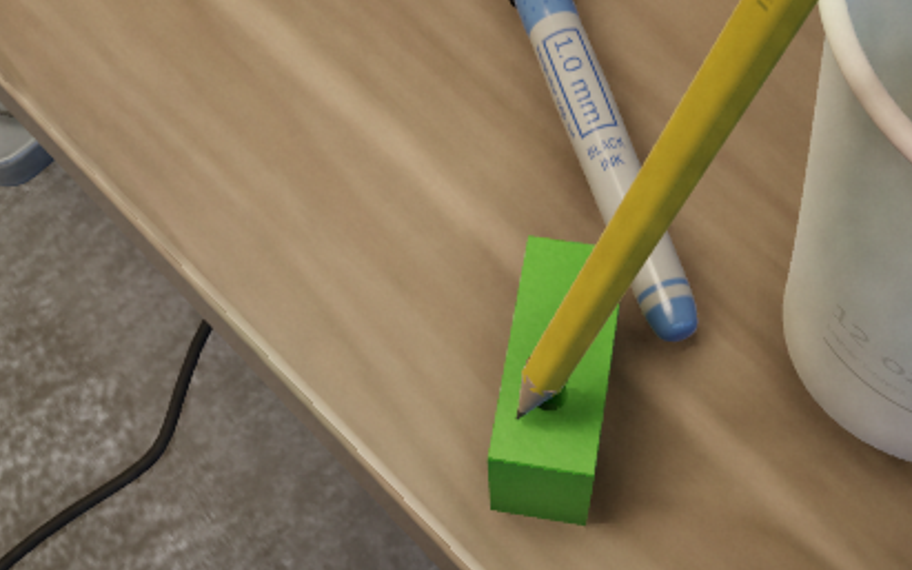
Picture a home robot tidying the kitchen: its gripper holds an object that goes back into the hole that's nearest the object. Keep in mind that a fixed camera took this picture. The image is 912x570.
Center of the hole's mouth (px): (549, 394)
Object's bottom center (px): (517, 418)
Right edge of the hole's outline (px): (567, 394)
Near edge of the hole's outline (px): (549, 411)
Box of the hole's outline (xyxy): [531, 377, 567, 411]
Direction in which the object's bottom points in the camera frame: [-0.22, 0.50, 0.84]
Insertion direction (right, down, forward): [0.06, 0.41, 0.91]
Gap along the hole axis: 1 mm
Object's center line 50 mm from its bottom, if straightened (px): (517, 291)
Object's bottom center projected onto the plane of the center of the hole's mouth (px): (517, 420)

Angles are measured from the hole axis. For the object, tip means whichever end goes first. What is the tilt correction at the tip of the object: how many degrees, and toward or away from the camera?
7.3° away from the camera

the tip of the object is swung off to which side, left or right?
left

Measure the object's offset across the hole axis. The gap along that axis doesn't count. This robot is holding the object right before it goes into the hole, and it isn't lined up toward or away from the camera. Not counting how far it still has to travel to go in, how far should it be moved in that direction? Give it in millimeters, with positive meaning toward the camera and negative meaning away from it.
-5 mm

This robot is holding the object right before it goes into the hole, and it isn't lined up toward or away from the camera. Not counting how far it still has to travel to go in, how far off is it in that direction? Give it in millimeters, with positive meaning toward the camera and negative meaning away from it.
+5 mm
